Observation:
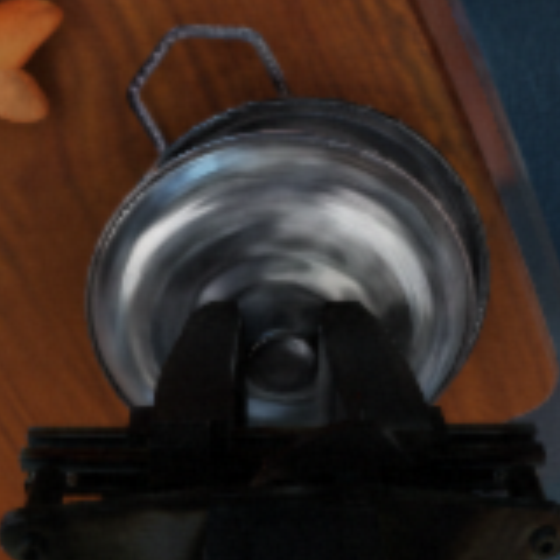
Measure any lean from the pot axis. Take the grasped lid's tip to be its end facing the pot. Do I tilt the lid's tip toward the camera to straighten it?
No.

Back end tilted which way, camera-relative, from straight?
Away from the camera.

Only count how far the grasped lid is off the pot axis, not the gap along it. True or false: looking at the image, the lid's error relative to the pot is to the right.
False

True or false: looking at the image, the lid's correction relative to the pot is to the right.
True

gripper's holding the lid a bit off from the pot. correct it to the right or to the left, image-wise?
to the right
